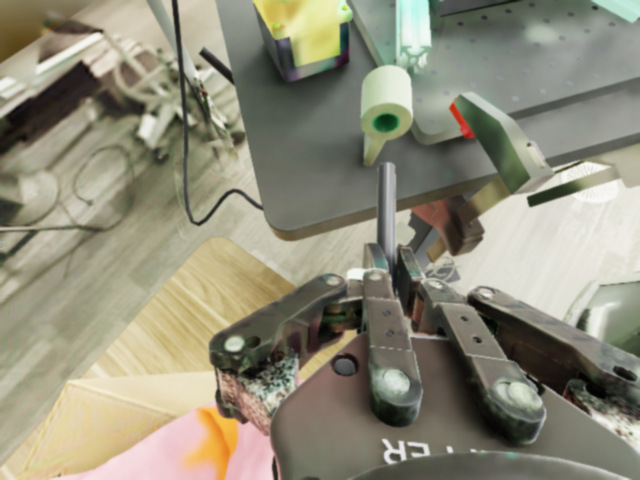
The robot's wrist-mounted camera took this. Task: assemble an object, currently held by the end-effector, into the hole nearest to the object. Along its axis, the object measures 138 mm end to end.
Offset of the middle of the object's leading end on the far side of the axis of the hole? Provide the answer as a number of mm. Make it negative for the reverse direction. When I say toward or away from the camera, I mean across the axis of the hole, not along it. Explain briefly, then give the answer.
Leading end at (386, 166), hole at (386, 123)
Gap along the axis ≈ 33.8 mm
Pushed straight in, it lands at (386, 126)
Its miss has a component of 3.4 px farther from the camera
Scale that way ≈ 1.05 px/mm
Offset = 3.4 / 1.05 = 3.2 mm
So: 3.2
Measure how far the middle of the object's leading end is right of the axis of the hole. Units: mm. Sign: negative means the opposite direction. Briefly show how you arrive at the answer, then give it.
Leading end at (386, 166), hole at (386, 123)
Gap along the axis ≈ 33.8 mm
Pushed straight in, it lands at (386, 126)
Its miss has a component of 0.3 px right
Scale that way ≈ 1.47 px/mm
Offset = 0.3 / 1.47 = 0.2 mm
So: 0.2
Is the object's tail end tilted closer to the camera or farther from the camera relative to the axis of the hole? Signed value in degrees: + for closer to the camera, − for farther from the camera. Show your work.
Leading end at (386, 166)
50 mm back along its center line: (386, 234)
If it were straight, that would be at (386, 235)
The difference has a component of 0.6 px closer to the camera
At about 0.67 px/mm, that's 0.6 / 0.67 = 0.9 mm
Its tail end leans asin(0.9 / 50) = 1° that way, so its leading end points farther from the camera
So: 1
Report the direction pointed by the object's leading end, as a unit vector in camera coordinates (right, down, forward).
[0.09, -0.91, 0.39]
